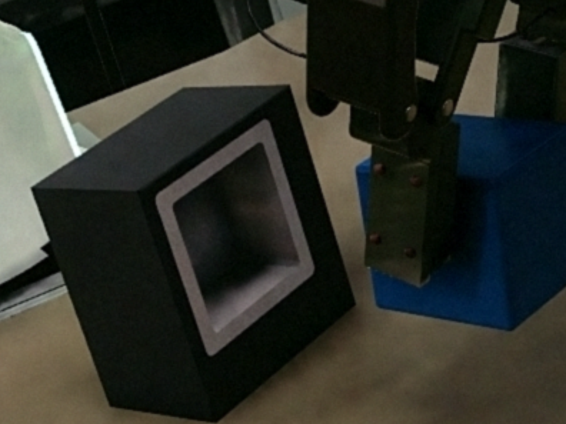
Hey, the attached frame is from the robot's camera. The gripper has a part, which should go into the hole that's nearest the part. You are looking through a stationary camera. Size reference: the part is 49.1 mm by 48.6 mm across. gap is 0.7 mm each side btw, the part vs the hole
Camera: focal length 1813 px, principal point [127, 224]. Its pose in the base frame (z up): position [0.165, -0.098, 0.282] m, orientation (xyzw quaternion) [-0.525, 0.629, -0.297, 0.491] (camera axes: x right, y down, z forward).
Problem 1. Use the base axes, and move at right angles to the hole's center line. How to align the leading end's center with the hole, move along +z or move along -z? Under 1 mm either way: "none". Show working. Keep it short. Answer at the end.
Move toward the bottom of the picture ≈ 11.5 mm, along [-0.36, 0.31, -0.88]
Move to the far side ≈ 5.0 mm, along [0.66, -0.57, -0.48]
z: 11.5 × -0.88 + 5.0 × -0.48 = -12.5 mm
So: -z
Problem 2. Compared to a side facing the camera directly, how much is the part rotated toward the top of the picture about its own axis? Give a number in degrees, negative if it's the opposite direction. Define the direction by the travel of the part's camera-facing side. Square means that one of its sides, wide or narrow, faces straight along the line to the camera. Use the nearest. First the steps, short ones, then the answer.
Across its leading end, its midline runs from [397, 137] to [416, 278]
Square to the camera, that would run from [417, 132] to [396, 284]
So it's rolled about 27° toward the bottom of the picture
So: -27
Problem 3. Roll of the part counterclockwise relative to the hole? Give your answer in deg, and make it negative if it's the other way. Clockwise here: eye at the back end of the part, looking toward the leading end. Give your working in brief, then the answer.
Across its leading end, its midline runs from [397, 137] to [416, 278]
Matched to the hole, that would run from [393, 139] to [420, 275]
So it's rolled about 5° clockwise
So: -5
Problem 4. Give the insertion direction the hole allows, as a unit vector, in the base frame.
[0.65, 0.76, 0.00]
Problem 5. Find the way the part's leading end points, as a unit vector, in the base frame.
[0.64, 0.76, 0.10]
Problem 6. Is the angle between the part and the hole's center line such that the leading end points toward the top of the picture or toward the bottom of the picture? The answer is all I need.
up
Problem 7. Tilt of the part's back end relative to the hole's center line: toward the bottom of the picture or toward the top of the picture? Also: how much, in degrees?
5° down
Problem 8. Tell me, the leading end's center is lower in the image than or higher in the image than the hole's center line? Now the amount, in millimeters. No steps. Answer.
11.5 mm higher
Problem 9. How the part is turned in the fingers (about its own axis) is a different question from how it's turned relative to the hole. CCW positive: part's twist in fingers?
-2°
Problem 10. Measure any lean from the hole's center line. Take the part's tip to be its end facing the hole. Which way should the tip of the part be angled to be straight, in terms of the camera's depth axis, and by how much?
Away from the camera, 3°
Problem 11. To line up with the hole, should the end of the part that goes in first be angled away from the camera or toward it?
away
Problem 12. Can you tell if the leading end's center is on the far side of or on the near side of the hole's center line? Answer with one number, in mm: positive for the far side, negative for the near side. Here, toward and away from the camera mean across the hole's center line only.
-5.0
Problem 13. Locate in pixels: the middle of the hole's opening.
[238, 235]
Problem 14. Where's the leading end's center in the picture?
[407, 208]
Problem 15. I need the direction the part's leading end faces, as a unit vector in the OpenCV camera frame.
[-0.73, -0.11, 0.67]
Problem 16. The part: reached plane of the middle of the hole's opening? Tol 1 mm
no
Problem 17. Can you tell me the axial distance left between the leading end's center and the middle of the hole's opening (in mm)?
75.3
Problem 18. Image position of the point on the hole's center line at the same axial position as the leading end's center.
[414, 245]
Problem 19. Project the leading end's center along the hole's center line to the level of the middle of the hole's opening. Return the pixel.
[230, 202]
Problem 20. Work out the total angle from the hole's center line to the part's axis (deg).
6
